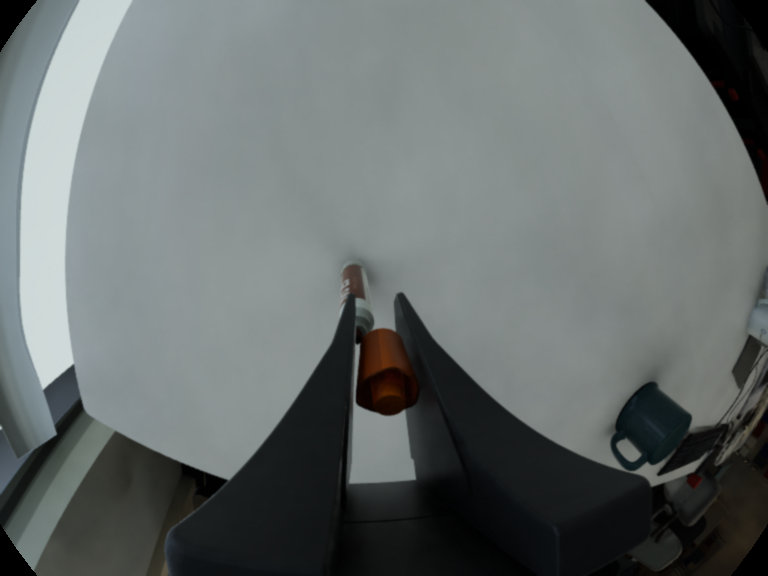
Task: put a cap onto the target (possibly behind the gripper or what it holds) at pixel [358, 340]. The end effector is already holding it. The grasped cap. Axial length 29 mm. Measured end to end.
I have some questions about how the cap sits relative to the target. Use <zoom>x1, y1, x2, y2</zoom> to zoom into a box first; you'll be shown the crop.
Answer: <zoom>310, 270, 460, 420</zoom>
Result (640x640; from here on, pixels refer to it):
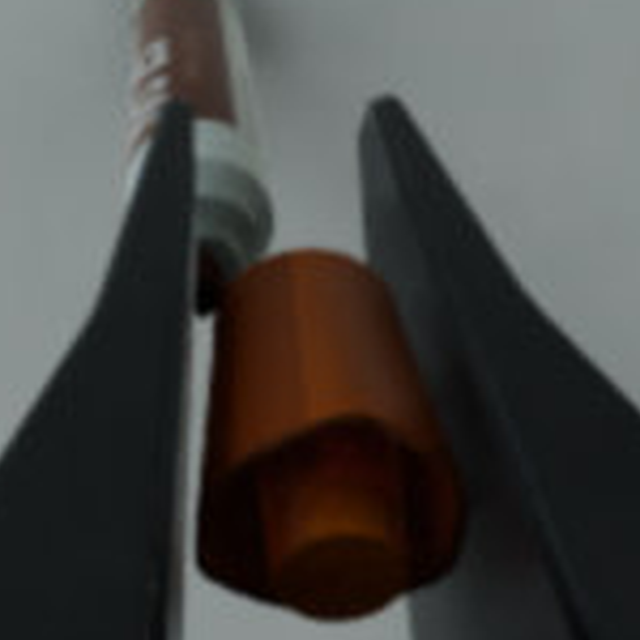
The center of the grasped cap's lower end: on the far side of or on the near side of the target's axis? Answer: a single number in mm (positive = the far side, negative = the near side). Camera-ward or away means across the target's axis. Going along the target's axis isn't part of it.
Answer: -9.5
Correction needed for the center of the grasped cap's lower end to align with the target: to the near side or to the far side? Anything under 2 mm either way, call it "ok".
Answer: Far side
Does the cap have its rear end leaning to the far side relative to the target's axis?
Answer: Yes
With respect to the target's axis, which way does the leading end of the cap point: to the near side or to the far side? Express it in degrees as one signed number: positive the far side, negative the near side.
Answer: -8
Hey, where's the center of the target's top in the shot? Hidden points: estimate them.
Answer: [206, 300]
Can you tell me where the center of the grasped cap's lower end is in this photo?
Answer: [305, 323]
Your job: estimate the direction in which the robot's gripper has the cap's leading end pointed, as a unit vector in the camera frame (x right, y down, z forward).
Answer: [-0.09, -0.44, 0.89]
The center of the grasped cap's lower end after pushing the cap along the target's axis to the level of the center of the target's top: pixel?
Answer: [280, 205]
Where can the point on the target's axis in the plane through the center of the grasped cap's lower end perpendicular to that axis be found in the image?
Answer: [216, 431]
